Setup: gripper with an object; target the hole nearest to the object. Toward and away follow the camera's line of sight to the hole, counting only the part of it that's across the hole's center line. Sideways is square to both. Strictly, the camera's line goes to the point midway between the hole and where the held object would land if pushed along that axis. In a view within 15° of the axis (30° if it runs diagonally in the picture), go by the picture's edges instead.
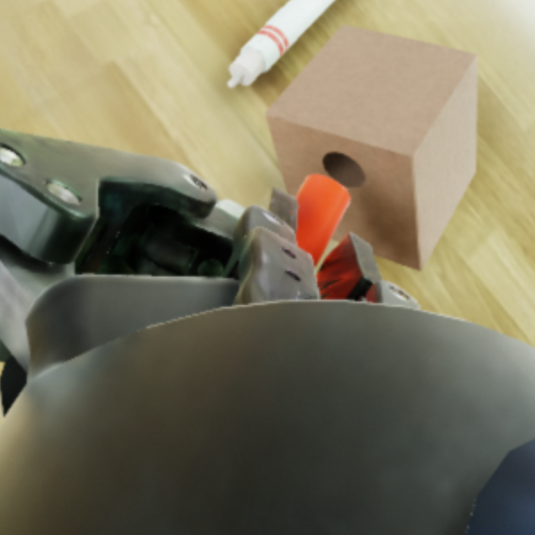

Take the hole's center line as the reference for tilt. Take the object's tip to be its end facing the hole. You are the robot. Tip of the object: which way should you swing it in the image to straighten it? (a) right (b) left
a
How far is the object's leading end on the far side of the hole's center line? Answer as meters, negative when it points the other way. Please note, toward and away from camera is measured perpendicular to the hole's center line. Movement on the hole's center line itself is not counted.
-0.009
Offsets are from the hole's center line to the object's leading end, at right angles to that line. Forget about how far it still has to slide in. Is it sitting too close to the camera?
Yes
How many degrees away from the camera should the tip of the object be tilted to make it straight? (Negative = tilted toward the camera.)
5.8°
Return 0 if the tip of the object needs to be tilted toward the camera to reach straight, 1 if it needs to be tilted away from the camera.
1
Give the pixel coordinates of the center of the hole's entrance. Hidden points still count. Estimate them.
(343, 170)
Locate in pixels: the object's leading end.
(328, 189)
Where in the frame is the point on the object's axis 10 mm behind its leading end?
(313, 217)
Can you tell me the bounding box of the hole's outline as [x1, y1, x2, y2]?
[322, 152, 365, 187]
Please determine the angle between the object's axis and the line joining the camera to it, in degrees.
63.7
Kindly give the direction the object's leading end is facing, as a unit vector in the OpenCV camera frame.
[0.40, -0.79, 0.47]
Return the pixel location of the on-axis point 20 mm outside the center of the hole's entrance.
(311, 216)
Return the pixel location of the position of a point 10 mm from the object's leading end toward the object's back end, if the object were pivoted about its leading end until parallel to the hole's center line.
(310, 213)
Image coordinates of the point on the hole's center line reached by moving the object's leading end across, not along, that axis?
(320, 203)
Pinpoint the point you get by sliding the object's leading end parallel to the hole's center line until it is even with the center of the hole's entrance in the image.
(352, 156)
